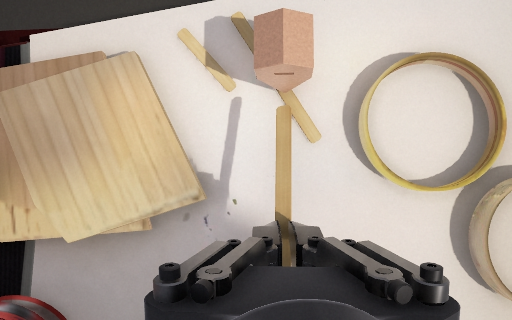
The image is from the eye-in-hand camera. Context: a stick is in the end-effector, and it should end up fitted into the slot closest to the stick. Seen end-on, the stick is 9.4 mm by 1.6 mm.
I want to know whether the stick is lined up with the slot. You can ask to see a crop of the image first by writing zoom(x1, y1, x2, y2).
zoom(220, 50, 330, 160)
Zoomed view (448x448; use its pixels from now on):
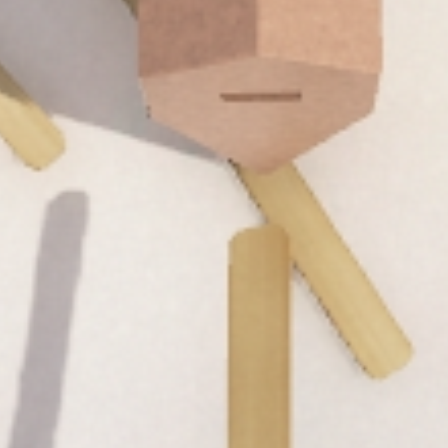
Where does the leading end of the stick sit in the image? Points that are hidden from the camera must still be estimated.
(260, 227)
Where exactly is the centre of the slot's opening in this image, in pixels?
(260, 96)
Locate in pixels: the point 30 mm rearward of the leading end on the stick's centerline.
(259, 420)
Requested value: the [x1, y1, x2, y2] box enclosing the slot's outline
[219, 91, 301, 101]
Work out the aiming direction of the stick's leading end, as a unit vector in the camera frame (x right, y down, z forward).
[0.02, -0.97, 0.26]
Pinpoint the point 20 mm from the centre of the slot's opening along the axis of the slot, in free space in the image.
(261, 227)
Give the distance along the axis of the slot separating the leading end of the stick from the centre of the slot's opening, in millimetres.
20.0 mm
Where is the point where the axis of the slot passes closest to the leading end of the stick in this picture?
(261, 227)
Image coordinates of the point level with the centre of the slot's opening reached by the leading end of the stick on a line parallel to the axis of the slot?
(259, 96)
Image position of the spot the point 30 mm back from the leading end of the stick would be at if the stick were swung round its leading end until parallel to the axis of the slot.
(261, 427)
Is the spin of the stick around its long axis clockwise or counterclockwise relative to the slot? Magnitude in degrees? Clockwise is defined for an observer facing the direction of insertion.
Unclear from this view: probably between 7 degrees clockwise and 24 degrees counterclockwise. I'd look again from closer, or from another side.
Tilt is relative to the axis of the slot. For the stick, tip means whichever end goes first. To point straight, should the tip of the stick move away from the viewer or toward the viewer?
toward
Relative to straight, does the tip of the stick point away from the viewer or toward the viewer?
away
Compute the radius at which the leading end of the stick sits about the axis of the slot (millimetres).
0.2 mm
